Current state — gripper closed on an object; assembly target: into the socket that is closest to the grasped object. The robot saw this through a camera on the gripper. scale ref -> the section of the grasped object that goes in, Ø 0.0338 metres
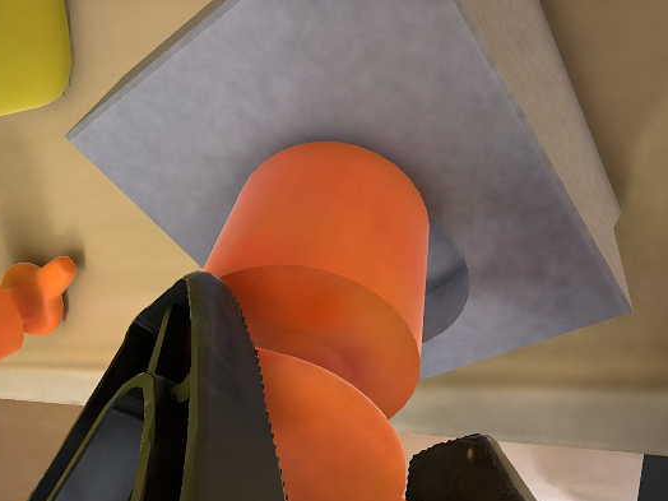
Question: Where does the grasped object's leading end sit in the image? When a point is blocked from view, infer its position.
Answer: (331, 231)
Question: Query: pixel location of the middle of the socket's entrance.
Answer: (368, 284)
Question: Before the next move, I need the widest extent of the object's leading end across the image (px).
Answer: 194 px
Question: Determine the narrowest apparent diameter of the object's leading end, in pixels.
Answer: 162 px
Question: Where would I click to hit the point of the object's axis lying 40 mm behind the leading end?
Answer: (296, 413)
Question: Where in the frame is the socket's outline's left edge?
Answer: (270, 260)
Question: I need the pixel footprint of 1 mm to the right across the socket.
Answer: 5.3
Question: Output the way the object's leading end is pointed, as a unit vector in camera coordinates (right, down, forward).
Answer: [0.08, -0.64, 0.76]
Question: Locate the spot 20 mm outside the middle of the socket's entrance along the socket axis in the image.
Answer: (351, 364)
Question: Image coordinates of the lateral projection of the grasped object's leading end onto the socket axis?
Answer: (366, 292)
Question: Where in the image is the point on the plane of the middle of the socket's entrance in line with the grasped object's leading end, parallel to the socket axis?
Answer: (334, 223)
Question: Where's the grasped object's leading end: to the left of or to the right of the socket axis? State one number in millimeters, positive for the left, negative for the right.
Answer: +8.5
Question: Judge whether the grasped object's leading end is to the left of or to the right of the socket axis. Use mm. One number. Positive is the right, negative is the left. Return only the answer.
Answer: -8.5
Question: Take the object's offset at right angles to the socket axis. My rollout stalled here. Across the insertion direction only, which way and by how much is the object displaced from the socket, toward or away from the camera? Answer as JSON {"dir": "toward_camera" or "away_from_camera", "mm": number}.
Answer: {"dir": "toward_camera", "mm": 12.0}
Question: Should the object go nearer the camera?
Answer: No
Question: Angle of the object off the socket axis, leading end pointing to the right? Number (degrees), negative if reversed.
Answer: -3
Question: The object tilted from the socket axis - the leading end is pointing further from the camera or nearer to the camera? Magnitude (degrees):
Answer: further, 4°
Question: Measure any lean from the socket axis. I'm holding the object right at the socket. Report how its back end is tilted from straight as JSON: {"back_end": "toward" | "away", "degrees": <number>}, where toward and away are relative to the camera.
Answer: {"back_end": "toward", "degrees": 4}
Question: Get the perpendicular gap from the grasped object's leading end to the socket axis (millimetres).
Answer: 14.7 mm
